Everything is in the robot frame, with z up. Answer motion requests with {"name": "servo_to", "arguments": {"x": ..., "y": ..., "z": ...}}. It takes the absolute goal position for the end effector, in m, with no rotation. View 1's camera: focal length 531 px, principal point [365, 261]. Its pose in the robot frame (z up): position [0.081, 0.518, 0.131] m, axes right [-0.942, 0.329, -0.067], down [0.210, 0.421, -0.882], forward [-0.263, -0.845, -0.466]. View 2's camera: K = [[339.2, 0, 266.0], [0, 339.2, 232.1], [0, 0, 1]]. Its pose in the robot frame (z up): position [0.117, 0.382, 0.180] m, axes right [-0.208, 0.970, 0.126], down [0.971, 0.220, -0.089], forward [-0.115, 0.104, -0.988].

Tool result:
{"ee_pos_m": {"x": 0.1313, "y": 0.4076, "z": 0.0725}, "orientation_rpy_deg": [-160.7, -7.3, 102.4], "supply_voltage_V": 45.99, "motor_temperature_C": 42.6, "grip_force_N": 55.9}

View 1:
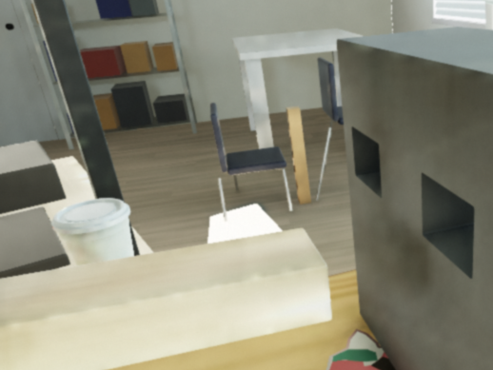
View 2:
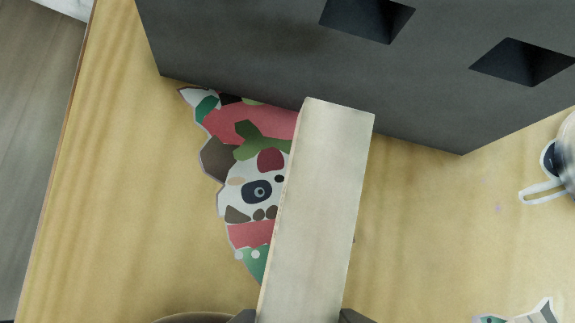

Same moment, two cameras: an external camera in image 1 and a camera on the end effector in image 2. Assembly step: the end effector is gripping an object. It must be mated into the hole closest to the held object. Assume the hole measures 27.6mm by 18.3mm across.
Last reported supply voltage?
45.99 V

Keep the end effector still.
{"name": "servo_to", "arguments": {"x": 0.1313, "y": 0.4076, "z": 0.0725}}

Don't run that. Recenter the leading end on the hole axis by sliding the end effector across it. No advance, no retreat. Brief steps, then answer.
Now at {"x": 0.1313, "y": 0.4076, "z": 0.0725}
Move by {"x": 0.0000, "y": 0.0018, "z": 0.0065}
x: 0.1313 + 0.0000 = 0.1313
y: 0.4076 + 0.0018 = 0.4094
z: 0.0725 + 0.0065 = 0.0790
Final answer: {"name": "servo_to", "arguments": {"x": 0.1313, "y": 0.4094, "z": 0.0790}}
